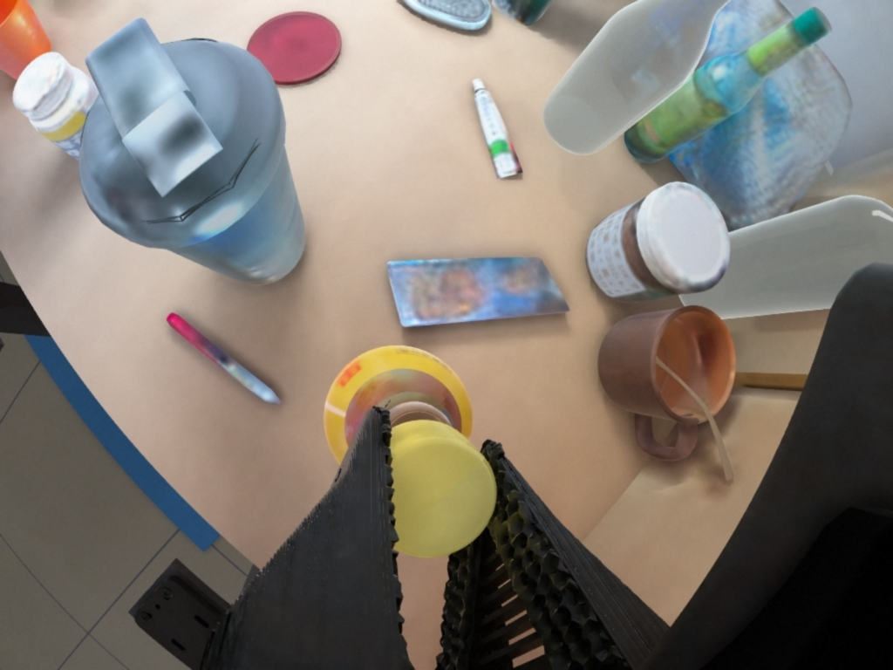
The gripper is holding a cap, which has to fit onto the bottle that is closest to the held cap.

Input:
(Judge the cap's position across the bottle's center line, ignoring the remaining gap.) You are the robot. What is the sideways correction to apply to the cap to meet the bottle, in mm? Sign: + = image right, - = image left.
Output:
+4.3 mm

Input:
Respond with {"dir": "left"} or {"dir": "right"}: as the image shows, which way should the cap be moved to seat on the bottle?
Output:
{"dir": "right"}

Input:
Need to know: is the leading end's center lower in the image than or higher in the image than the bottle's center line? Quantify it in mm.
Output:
lower, 1.8 mm

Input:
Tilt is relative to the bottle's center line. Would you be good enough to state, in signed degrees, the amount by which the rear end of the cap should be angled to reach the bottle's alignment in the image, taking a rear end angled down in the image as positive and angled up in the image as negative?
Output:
-4°

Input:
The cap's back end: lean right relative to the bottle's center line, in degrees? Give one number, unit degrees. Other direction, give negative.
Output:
2

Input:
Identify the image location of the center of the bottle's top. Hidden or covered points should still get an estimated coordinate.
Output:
(417, 444)

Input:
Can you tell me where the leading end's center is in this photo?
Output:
(420, 477)

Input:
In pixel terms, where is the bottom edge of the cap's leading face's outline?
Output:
(420, 531)

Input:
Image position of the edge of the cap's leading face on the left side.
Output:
(360, 480)

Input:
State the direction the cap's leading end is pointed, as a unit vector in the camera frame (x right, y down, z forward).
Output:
[-0.24, -0.02, 0.97]

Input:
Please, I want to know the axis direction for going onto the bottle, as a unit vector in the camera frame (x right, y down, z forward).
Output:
[-0.21, 0.05, 0.98]

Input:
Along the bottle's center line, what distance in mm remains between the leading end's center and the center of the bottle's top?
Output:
Hard to tell when looking along the axis: about 29 to 45 mm. A look from the side would help.

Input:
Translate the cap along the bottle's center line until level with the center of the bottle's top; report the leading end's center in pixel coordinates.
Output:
(404, 450)
